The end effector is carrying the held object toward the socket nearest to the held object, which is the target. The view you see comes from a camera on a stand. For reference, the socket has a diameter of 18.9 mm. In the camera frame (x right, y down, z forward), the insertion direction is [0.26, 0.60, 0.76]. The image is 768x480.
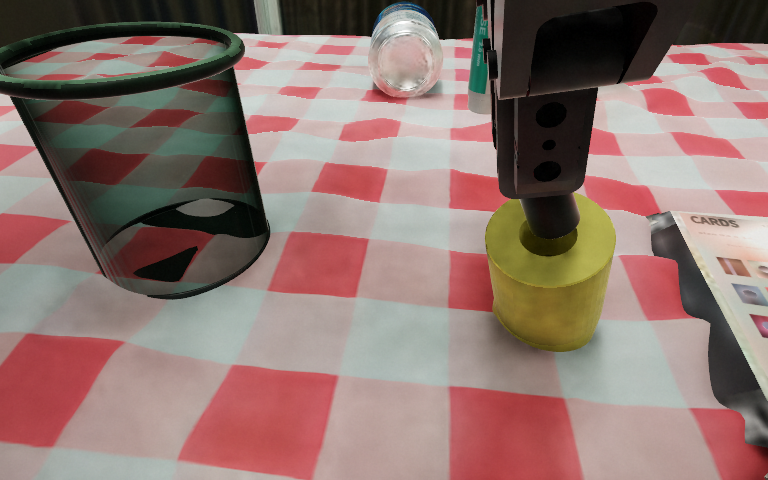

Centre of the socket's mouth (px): [547, 233]
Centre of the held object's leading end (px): [554, 220]
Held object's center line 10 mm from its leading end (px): [547, 199]
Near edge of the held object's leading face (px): [553, 239]
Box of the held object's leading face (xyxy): [528, 202, 580, 239]
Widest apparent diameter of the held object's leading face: 53 px
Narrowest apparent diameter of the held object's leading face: 35 px
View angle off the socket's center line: 37°
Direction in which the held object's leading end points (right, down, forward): [0.45, 0.64, 0.63]
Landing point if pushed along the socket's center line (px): [553, 234]

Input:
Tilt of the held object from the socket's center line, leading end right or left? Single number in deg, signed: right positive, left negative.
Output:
13

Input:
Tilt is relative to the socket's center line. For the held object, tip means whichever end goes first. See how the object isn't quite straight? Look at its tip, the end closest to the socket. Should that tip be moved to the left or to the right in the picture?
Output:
Left

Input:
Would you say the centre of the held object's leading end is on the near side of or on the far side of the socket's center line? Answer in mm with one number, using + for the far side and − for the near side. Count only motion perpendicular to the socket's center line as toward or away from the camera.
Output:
-0.1

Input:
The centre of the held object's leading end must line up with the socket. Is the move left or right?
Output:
Left

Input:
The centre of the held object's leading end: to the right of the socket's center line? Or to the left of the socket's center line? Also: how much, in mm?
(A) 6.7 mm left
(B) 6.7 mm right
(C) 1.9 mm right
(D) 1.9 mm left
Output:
C

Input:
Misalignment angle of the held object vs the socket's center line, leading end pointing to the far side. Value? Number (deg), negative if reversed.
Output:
-4
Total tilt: 13°
